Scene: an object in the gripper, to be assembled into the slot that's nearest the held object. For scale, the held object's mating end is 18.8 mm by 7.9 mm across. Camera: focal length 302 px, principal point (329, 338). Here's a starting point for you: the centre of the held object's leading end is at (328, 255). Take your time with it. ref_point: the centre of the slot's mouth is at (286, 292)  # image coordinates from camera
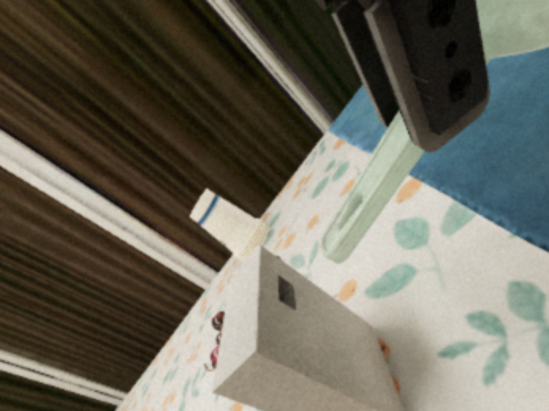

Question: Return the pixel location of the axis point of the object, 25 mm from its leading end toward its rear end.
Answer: (364, 203)
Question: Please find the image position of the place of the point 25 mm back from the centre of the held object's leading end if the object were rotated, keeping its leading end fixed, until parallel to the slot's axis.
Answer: (372, 210)
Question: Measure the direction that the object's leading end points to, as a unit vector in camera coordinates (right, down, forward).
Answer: [-0.54, 0.65, 0.53]
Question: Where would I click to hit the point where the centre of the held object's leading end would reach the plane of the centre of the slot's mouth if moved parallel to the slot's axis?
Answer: (287, 297)
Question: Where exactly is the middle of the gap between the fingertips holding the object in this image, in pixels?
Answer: (424, 98)
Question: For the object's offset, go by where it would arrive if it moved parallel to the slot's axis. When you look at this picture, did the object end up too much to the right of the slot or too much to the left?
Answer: right
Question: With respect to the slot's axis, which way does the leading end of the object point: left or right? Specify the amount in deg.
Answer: 10.0° right
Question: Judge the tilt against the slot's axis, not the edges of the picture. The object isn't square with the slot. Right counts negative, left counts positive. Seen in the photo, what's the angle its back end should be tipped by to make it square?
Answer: -10.0°
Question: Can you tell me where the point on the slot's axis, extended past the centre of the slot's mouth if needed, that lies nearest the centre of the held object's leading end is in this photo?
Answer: (327, 251)
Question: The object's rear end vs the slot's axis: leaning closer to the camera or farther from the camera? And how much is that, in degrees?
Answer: 5.3° closer
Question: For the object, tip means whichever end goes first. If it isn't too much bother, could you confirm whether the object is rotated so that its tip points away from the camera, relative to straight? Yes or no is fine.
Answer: Yes
